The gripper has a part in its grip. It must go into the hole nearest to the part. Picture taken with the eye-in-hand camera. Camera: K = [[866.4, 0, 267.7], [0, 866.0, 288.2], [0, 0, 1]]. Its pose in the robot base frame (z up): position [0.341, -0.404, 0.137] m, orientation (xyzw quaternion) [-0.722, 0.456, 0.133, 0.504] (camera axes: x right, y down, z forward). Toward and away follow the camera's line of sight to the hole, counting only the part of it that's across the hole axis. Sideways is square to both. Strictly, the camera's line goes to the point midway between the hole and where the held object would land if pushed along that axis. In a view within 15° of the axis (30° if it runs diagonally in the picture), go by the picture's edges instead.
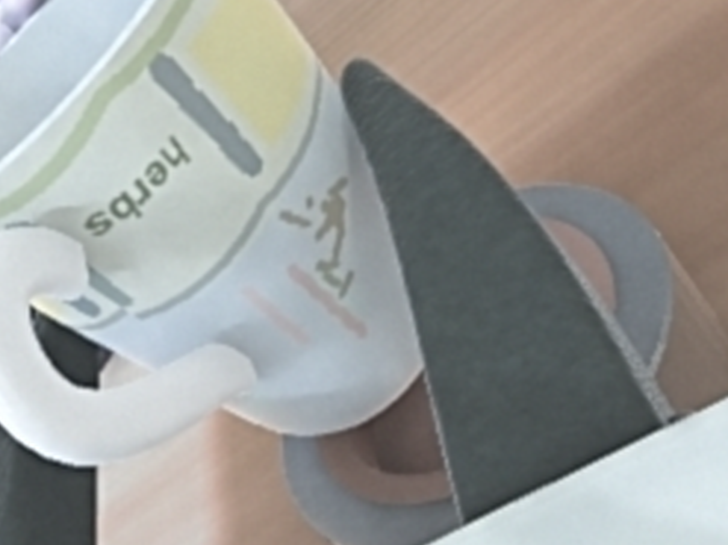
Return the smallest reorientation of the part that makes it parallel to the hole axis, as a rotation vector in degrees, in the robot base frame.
[-3, 2, 0]
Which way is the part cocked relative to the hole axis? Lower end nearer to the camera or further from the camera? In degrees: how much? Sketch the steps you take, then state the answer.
Lower end at (354,340)
50 mm back along its center line: (198,197)
If it were straight, that would be at (196,189)
The difference has a component of 5.8 px nearer to the camera
At about 1.78 px/mm, that's 5.8 / 1.78 = 3.3 mm
Its top leans asin(3.3 / 50) = 4° that way, so its lower end points further from the camera
=> 4 degrees further
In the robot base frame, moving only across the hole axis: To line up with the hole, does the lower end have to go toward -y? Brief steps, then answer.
Move toward the bottom of the picture ≈ -12.6 mm, along [-0.93, 0.36, 0.00]
Move further from the camera ≈ -19.2 mm, along [0.36, 0.93, 0.00]
y: -12.6 × 0.36 + -19.2 × 0.93 = -22.4 mm
=> yes
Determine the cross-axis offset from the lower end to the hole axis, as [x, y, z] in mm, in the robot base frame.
[4.7, -22.5, 0.0]
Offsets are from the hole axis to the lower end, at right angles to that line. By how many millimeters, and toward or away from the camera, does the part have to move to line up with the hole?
19.2 mm toward the camera.
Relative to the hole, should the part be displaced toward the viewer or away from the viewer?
Toward the viewer
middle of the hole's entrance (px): (448,348)
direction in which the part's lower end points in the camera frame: [0.64, 0.57, 0.51]
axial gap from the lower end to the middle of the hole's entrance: 4.4 mm
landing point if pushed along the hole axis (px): (366,352)
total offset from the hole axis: 23.0 mm
